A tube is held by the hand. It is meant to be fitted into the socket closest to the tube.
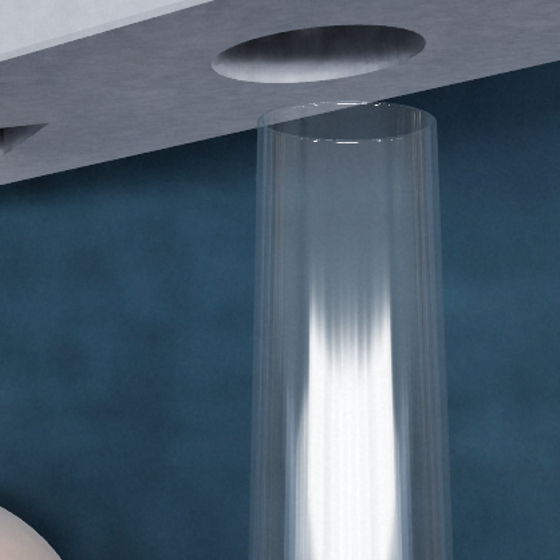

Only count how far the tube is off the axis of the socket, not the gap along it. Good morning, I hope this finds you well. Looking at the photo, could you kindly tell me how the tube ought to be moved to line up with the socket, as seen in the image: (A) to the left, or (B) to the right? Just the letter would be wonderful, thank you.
A

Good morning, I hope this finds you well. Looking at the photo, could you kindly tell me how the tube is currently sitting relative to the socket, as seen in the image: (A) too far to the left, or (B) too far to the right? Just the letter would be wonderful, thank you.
B

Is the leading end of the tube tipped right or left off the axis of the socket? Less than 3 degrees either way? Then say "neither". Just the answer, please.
Right

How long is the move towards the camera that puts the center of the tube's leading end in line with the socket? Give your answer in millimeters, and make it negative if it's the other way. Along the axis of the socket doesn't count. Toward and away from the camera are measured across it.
3.0

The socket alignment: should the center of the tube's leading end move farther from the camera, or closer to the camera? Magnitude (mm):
3.0 mm closer

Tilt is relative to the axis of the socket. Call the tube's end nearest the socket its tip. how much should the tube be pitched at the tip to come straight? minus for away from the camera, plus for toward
+2°

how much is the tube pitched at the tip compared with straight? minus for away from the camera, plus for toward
-2°
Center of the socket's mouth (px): [318, 56]
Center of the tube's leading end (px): [346, 121]
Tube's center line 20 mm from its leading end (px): [348, 310]
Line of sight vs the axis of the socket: 76 degrees
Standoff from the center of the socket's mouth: 7.0 mm
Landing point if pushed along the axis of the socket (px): [339, 60]
